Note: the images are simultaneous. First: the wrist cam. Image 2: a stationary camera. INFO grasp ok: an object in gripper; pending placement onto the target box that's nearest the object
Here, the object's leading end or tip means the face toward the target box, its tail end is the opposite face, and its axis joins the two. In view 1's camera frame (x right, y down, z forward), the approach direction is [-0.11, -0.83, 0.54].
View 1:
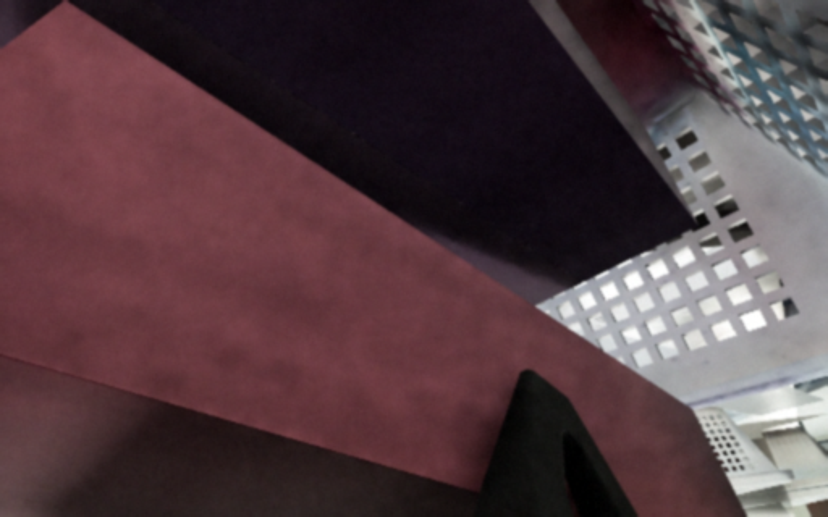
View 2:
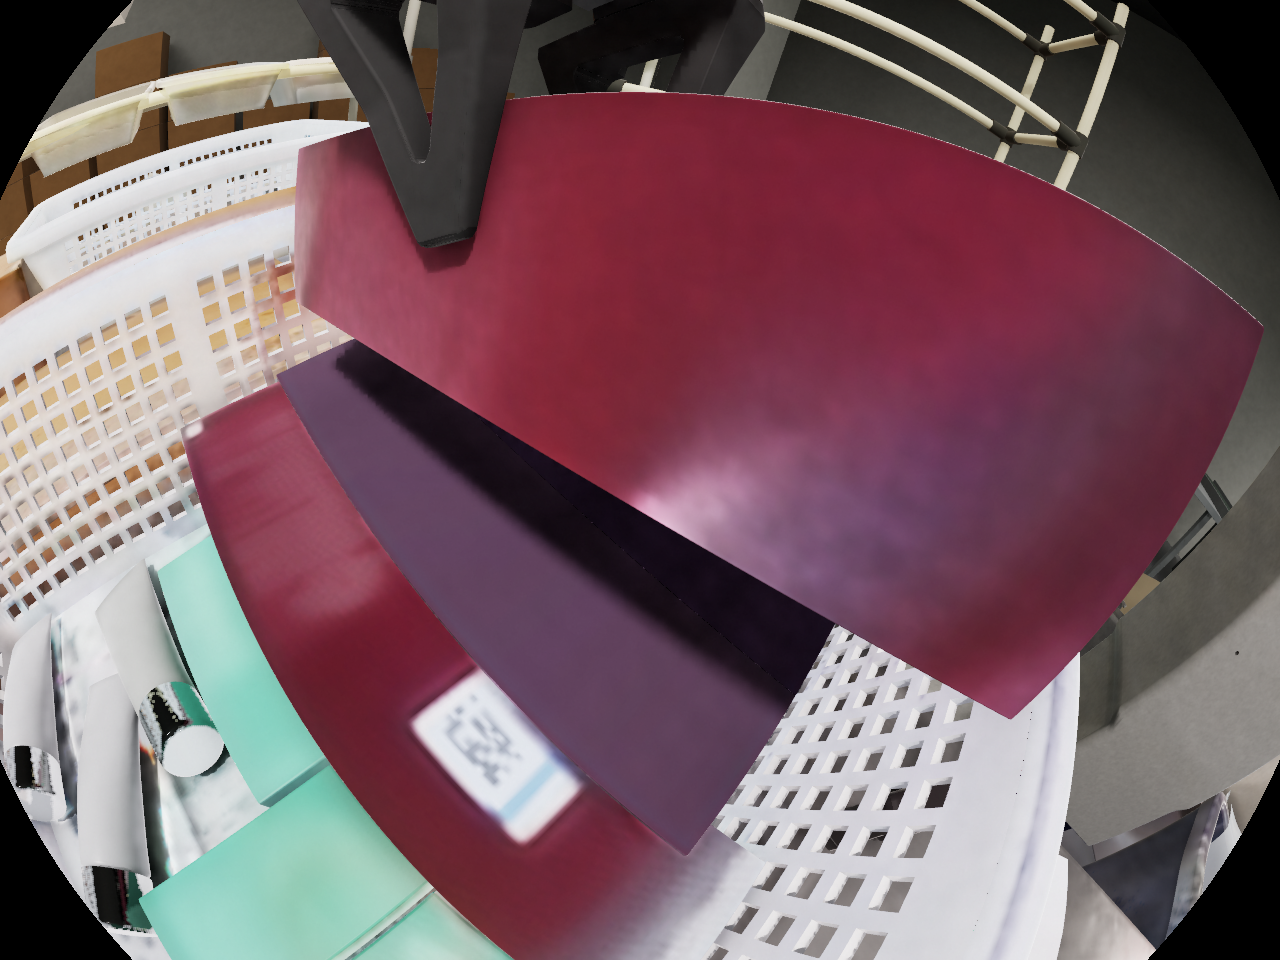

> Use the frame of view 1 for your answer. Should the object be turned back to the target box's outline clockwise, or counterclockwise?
clockwise

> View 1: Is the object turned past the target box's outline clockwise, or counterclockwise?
counterclockwise

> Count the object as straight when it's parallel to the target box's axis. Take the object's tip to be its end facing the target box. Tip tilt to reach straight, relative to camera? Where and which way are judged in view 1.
12° toward the camera.

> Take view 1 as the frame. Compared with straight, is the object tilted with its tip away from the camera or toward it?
It's tilted with its tip away from the camera.

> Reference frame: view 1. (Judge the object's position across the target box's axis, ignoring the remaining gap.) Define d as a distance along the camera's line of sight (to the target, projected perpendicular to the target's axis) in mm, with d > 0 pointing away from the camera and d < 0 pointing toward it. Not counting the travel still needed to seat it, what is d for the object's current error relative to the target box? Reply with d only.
-1

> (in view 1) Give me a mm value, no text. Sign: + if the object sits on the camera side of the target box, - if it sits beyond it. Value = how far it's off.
1

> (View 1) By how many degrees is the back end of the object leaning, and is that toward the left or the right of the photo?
2°, toward the left.
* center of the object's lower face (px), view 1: [449, 341]
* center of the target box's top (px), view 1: [373, 222]
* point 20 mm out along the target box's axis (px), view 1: [377, 271]
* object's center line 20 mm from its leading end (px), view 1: [459, 404]
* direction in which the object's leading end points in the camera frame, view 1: [-0.07, -0.71, 0.70]
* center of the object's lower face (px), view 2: [543, 366]
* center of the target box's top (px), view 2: [460, 499]
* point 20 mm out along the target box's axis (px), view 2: [459, 449]
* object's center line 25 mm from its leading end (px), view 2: [556, 261]
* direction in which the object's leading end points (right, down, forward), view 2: [-0.19, 0.82, 0.54]
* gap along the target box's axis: 48 mm
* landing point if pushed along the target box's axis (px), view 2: [525, 501]
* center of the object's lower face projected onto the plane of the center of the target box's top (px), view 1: [428, 214]

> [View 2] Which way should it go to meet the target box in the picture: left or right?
Left

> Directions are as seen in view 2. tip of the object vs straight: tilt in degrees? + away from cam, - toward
-12°

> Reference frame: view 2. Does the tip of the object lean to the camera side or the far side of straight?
It leans to the camera side, by 12°.
